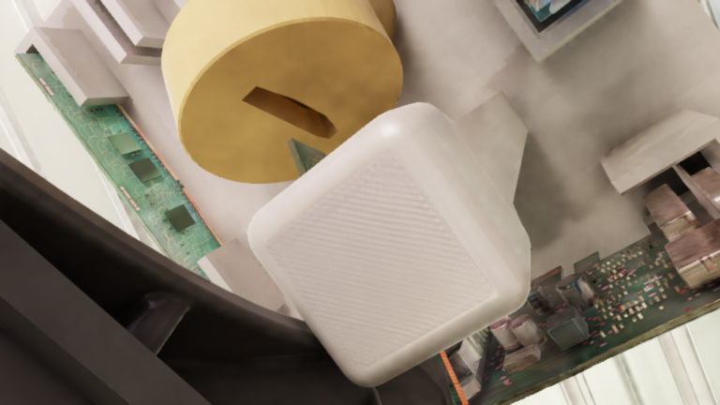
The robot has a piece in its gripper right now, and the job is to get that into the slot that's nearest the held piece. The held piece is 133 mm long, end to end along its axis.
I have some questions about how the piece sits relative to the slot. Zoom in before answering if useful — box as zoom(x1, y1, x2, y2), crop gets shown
zoom(160, 0, 390, 230)
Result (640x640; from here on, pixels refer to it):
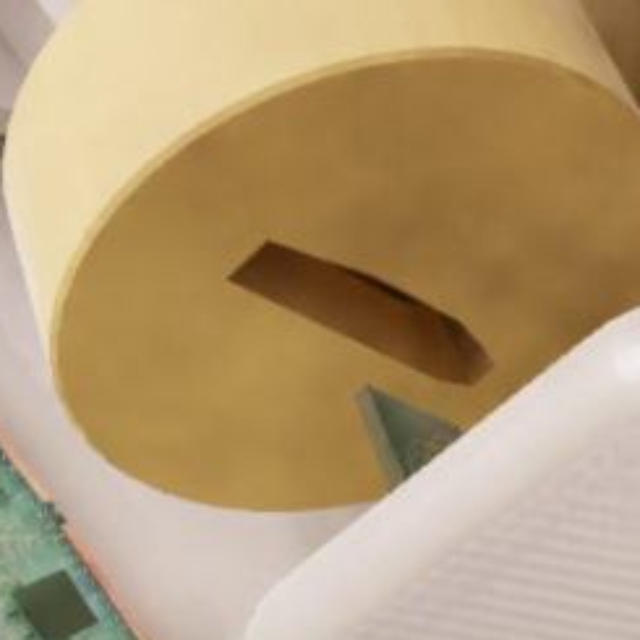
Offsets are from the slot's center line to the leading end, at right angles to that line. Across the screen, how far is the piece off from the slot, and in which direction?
3 mm to the right
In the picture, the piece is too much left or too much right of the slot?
Too much right
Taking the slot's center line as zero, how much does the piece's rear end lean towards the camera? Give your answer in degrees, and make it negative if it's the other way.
-1
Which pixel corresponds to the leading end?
(463, 436)
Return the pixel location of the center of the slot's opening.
(381, 317)
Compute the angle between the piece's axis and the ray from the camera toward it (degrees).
56
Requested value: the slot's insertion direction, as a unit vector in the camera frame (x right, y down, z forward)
[-0.35, -0.80, 0.48]
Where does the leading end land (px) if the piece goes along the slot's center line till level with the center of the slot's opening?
(408, 306)
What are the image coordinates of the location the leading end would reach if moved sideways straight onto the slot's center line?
(435, 448)
